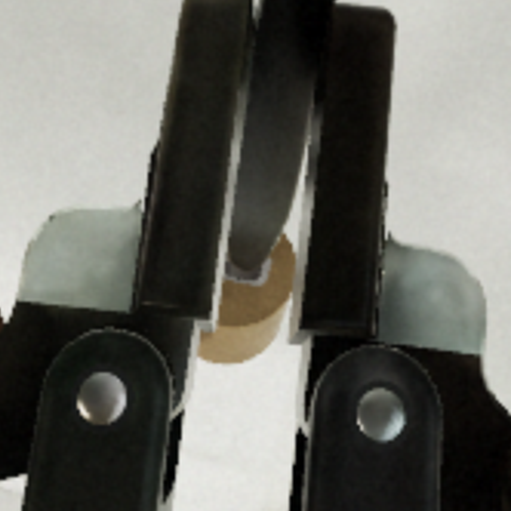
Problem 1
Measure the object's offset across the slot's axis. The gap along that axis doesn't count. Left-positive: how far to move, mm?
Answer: 2.8 mm
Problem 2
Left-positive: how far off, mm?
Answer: -2.8 mm
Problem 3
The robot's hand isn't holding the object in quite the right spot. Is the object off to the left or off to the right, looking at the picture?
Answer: It's off to the right.
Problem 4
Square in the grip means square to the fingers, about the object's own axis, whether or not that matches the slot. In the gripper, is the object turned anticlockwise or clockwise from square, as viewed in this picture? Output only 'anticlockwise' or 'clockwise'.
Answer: anticlockwise
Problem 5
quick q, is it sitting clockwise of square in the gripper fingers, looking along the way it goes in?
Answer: no
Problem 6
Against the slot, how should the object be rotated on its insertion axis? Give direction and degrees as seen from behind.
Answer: Clockwise 18.2°
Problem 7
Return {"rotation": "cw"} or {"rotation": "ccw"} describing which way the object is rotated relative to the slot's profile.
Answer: {"rotation": "ccw"}
